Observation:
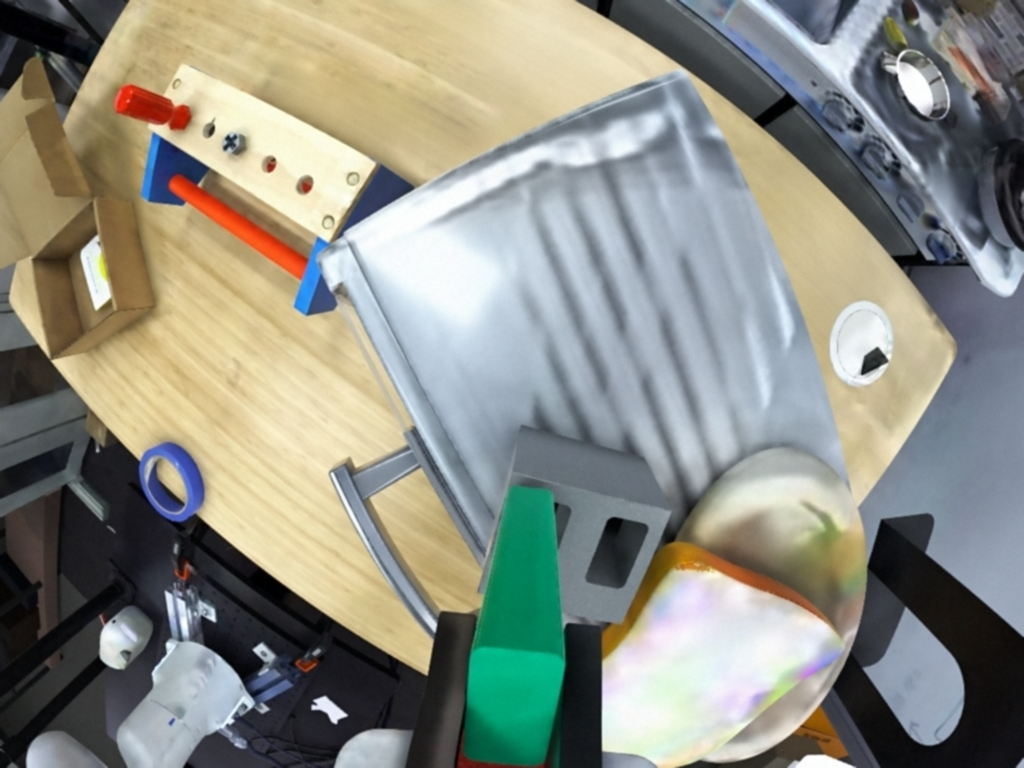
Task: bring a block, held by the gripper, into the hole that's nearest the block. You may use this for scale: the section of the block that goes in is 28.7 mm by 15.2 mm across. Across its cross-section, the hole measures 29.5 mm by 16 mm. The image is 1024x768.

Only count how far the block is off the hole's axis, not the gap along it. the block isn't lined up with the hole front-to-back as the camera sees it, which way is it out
forward, toward the camera

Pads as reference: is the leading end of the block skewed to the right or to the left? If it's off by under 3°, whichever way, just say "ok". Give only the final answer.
ok

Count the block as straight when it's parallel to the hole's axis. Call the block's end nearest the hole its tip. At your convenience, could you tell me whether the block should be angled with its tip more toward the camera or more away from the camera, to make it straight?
Toward

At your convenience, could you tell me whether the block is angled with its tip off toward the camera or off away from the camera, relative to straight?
Away

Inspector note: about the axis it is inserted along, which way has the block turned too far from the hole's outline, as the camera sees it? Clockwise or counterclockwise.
counterclockwise

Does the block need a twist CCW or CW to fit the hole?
It needs a 9° twist CW.

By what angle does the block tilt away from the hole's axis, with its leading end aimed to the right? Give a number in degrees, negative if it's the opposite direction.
-1

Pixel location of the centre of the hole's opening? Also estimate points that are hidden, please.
(539, 536)

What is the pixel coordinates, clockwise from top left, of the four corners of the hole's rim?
(528, 495), (573, 506), (549, 574), (507, 564)

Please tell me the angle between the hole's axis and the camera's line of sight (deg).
30°

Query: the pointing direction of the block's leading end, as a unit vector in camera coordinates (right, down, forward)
[0.06, -0.08, 1.00]

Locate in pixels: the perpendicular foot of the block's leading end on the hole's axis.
(539, 548)

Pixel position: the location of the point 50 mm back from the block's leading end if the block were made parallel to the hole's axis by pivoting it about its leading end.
(517, 622)

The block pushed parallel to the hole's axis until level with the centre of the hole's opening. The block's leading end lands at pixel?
(527, 516)

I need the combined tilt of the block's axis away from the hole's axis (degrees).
7°
